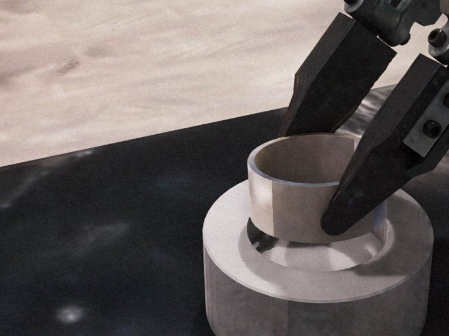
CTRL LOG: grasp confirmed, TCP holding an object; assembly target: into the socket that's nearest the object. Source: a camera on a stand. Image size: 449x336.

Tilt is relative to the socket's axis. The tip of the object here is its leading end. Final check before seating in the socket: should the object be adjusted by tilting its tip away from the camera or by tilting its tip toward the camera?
It should be adjusted by tilting its tip 10° away from the camera.
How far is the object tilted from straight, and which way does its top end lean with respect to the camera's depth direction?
10 degrees, top end away from the camera
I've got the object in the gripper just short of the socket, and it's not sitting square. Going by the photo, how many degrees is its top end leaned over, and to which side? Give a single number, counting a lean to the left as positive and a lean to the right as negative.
2°
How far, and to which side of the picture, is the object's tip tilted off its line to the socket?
2° to the right
